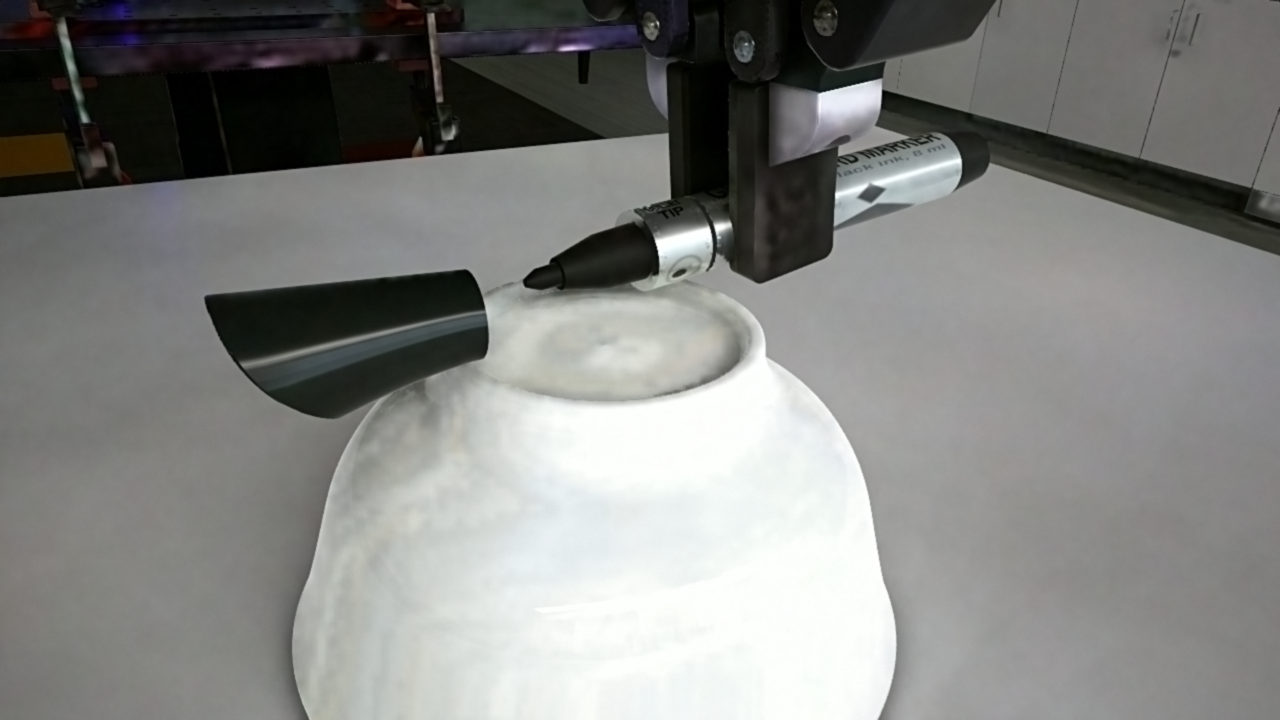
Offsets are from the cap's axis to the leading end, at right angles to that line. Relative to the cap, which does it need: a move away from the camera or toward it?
toward

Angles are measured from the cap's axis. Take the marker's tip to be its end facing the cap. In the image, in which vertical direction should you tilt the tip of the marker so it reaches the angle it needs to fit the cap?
Up

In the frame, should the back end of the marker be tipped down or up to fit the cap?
down

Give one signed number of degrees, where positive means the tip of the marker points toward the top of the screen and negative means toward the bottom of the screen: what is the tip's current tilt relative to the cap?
-6

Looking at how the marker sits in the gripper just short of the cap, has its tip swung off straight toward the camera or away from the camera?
Its tip has swung 3° toward the camera.

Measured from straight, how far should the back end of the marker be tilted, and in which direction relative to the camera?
3°, toward the camera

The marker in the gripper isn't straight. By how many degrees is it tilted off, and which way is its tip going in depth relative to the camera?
3°, tip toward the camera

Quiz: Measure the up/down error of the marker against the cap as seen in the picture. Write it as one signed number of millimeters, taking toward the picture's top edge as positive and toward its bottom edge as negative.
+3.7 mm

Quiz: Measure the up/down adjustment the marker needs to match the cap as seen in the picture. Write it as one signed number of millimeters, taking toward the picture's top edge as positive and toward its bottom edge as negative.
-3.7 mm

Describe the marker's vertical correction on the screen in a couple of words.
Move it down
